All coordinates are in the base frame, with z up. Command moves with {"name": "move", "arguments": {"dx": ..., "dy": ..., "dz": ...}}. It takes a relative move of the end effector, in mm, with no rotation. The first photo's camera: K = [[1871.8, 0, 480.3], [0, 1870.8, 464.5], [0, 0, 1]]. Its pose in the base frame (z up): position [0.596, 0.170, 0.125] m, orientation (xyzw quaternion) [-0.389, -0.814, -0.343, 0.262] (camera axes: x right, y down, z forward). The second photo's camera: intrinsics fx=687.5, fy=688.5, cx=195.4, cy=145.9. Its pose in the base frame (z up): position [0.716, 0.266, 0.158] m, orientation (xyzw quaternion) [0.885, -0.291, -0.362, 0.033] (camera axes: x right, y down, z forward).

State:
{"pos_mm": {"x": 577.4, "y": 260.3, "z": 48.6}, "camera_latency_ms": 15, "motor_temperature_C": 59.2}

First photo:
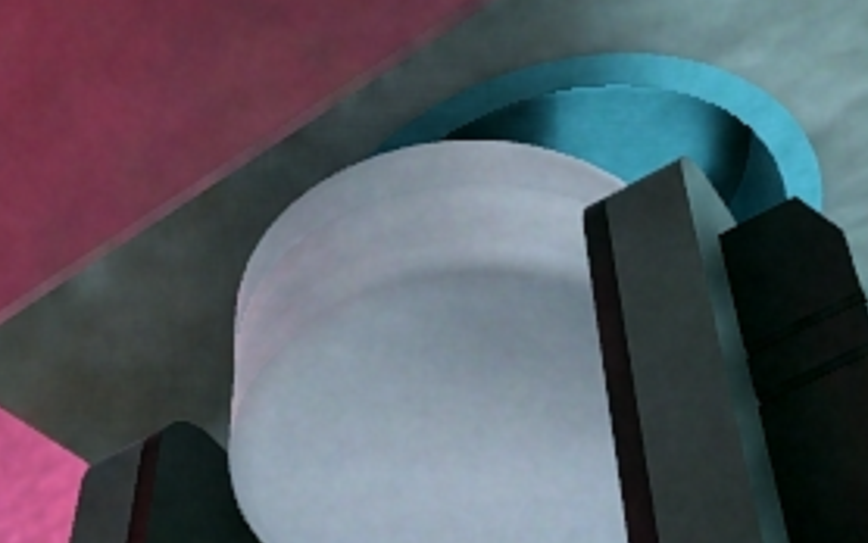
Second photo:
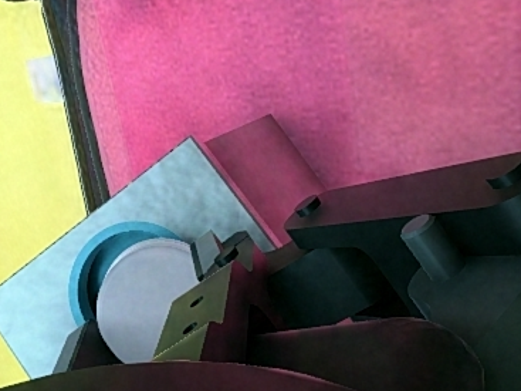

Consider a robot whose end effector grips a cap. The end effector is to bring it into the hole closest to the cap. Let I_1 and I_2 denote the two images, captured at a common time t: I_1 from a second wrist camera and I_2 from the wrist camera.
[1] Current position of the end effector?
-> {"x": 577.4, "y": 260.3, "z": 48.6}

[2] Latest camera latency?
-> 15 ms
